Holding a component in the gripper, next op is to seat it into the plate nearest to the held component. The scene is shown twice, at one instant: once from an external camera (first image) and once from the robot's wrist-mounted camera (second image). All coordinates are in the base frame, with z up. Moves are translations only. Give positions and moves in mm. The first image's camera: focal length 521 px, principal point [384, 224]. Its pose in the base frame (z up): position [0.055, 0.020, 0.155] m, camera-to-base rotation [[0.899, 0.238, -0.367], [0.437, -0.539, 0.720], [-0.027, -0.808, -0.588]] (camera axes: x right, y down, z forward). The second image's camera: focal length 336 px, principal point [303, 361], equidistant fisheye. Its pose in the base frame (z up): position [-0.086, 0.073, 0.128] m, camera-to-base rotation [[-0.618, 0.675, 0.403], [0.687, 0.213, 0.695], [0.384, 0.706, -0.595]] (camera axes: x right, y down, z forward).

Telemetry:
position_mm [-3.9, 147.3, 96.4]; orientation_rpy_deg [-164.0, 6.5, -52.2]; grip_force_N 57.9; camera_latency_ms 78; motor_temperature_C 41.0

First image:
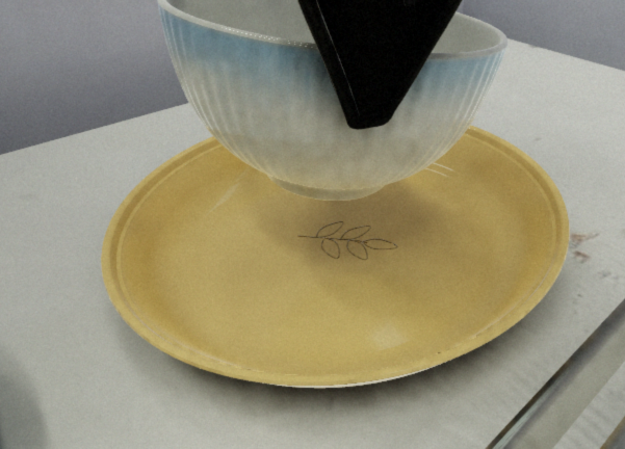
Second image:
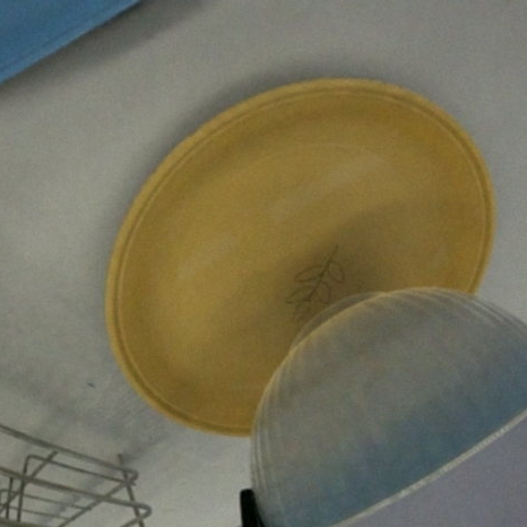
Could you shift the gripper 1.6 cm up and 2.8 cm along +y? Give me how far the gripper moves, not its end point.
[0.0, 28.0, 16.0]
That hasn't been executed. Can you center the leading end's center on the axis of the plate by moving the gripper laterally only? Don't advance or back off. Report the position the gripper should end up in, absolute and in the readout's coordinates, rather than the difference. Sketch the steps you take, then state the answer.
Now at [-3.9, 147.3, 96.4]
Move by [-0.7, 8.6, 0.0]
x: -3.9 - 0.7 = -4.6
y: 147.3 + 8.6 = 155.9
z: 96.4 + 0.0 = 96.4
So: [-4.6, 155.9, 96.4]
